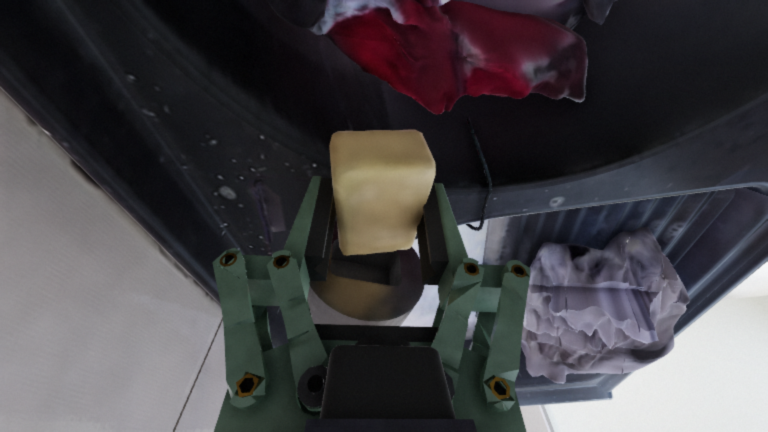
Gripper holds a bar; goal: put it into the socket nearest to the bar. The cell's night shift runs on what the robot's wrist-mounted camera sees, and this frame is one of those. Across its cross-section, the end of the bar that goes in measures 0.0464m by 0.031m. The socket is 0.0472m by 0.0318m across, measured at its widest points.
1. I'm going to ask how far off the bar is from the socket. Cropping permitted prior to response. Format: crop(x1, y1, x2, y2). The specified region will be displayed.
crop(260, 80, 530, 350)
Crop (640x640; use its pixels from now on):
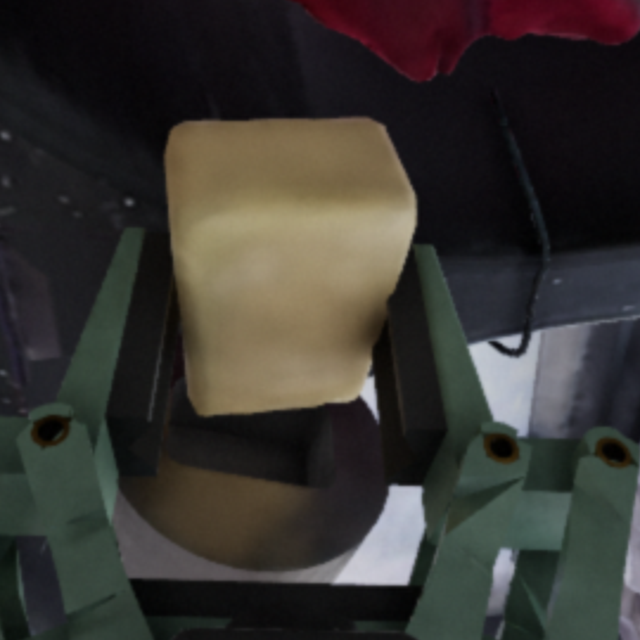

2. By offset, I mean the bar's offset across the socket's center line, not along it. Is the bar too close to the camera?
No.

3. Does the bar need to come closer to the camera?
Yes.
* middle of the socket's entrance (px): (254, 430)

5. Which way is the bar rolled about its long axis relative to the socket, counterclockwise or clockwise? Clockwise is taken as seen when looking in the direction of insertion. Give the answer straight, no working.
counterclockwise

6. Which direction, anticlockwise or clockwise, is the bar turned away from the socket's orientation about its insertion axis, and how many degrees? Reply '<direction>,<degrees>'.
anticlockwise,11
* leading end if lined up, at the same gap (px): (269, 394)
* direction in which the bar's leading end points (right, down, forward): [-0.09, 0.61, 0.79]

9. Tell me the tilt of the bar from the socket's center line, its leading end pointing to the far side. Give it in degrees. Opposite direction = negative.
14

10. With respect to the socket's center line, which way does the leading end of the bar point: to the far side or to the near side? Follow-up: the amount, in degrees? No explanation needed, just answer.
far side, 14°
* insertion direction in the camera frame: [-0.30, 0.72, 0.62]

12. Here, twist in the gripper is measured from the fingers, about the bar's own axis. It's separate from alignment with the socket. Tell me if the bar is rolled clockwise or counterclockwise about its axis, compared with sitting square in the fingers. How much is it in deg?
counterclockwise, 10°
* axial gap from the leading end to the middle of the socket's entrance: 15 mm

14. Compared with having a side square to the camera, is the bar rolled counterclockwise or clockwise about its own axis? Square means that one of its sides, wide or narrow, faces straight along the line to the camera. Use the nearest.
counterclockwise
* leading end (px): (271, 369)
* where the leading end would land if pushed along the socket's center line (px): (256, 405)
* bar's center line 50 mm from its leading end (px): (285, 240)

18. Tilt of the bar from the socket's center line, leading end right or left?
right

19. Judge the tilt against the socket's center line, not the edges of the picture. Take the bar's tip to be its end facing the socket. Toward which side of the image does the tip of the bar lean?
Right
